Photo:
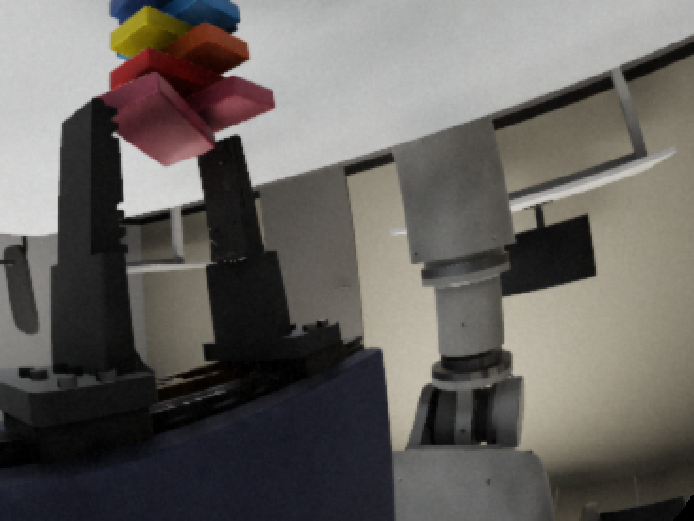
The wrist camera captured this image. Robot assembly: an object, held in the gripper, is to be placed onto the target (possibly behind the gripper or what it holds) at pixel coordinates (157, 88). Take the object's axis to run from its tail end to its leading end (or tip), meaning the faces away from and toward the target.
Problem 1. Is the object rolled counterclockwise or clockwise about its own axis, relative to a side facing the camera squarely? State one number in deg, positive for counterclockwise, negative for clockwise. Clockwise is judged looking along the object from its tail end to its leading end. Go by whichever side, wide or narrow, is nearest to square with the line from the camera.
+21

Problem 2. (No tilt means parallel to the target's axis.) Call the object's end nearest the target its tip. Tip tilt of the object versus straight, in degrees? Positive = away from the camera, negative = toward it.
+8°

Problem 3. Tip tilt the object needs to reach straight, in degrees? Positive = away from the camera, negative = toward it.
-8°

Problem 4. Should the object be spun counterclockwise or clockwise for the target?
Counterclockwise

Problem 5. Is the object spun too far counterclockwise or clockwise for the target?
Clockwise

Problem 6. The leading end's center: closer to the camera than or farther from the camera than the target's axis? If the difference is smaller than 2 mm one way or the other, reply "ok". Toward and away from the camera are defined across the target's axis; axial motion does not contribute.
ok

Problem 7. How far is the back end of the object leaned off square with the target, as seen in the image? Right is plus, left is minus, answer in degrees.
7°

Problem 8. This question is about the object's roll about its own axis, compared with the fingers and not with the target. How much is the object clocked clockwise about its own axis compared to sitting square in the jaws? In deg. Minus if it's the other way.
+25

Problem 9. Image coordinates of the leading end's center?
x=159, y=116

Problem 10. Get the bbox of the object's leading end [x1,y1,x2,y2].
[90, 68, 214, 150]

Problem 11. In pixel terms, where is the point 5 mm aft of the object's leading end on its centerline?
x=161, y=130

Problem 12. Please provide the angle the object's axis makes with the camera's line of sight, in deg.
60°

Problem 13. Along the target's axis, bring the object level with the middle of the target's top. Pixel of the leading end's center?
x=157, y=88

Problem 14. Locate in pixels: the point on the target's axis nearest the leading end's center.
x=158, y=116
